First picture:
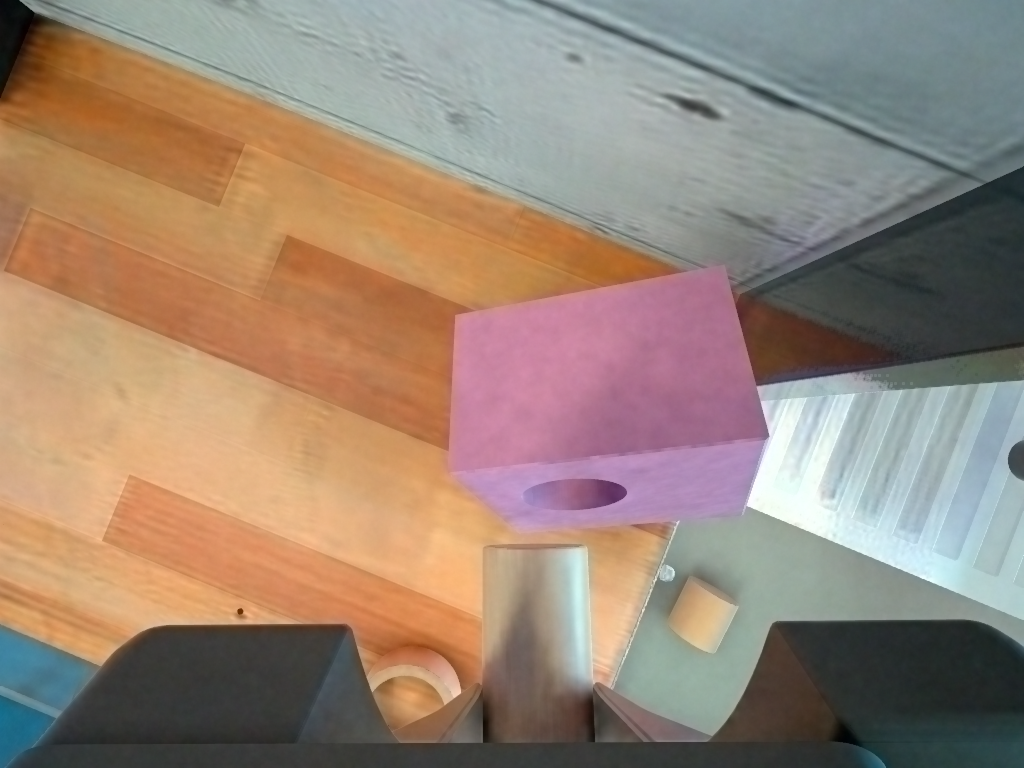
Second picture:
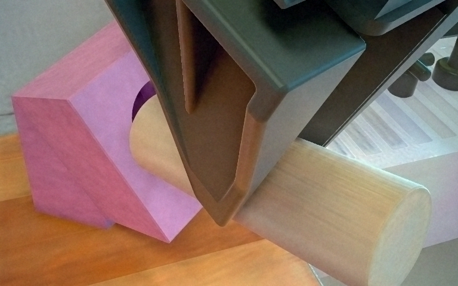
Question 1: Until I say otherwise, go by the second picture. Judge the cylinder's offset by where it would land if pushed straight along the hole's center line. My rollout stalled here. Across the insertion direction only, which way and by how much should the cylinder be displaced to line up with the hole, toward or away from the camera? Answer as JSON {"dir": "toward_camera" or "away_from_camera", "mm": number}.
{"dir": "away_from_camera", "mm": 10.6}
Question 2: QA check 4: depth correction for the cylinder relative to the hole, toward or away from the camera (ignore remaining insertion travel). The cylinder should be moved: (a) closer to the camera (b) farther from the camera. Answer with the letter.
b
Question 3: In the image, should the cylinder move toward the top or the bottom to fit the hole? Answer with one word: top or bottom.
top
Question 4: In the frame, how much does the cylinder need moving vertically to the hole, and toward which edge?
5.3 mm, toward the top edge
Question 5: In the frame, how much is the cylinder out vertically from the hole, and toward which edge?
5.3 mm, toward the bottom edge
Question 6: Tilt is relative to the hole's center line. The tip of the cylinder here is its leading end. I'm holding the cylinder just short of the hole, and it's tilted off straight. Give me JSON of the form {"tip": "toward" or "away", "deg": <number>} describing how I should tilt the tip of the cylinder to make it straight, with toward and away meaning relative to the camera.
{"tip": "away", "deg": 7}
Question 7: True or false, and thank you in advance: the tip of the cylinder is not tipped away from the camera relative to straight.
True
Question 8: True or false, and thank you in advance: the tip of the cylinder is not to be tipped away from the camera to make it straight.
False
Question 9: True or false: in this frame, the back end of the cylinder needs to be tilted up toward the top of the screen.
True
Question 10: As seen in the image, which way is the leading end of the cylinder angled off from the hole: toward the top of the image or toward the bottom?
top
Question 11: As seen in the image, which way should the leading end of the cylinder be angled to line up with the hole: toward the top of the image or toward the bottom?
bottom
